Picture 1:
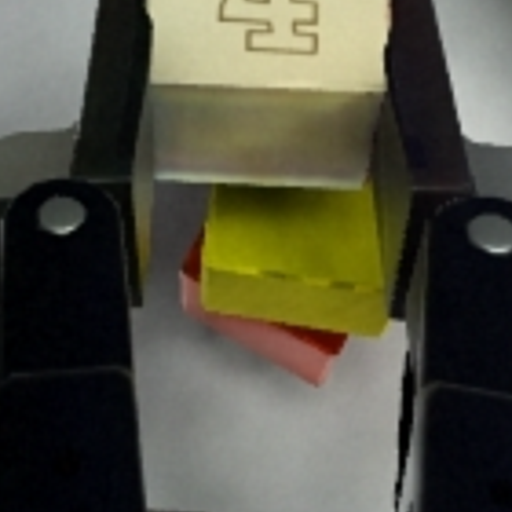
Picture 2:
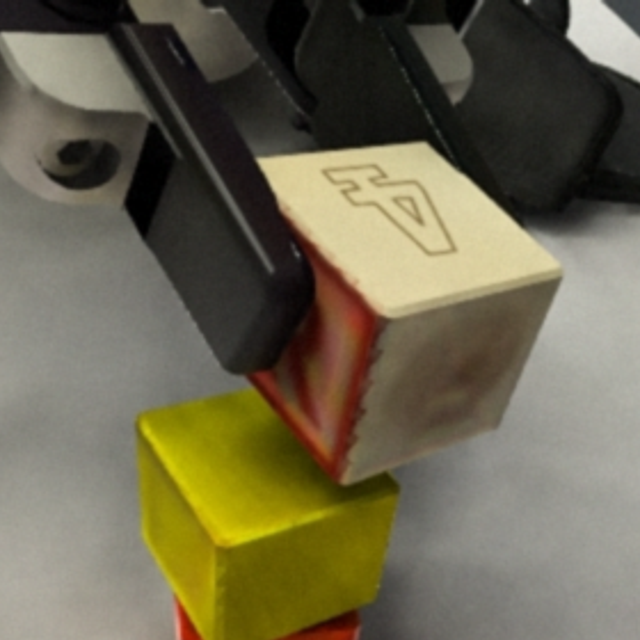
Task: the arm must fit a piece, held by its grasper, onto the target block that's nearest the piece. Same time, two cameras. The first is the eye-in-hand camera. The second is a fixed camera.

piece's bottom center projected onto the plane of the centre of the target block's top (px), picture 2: [352, 462]
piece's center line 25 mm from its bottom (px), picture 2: [403, 241]
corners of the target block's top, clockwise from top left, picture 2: [130, 409], [311, 371], [407, 488], [219, 546]
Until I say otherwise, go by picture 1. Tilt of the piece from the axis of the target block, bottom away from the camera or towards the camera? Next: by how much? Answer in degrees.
towards, 5.4 deg
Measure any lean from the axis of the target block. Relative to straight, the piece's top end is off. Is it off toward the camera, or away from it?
away
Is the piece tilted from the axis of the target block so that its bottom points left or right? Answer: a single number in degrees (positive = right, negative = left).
+1.8
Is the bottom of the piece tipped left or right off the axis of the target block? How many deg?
right, 1.8 deg
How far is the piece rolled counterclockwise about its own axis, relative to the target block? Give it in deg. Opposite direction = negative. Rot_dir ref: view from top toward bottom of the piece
+6.4
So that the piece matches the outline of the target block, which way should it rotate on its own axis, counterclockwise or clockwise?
clockwise
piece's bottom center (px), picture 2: [364, 389]
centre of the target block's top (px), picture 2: [270, 449]
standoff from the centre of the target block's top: 14.2 mm
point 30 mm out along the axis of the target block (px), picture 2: [283, 275]
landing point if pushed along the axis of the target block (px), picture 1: [253, 127]
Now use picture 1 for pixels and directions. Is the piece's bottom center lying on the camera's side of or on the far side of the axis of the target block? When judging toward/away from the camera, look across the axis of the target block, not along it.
far side
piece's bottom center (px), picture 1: [258, 90]
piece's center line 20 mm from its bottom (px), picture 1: [263, 15]
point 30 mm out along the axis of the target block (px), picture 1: [337, 104]
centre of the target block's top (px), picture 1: [315, 181]
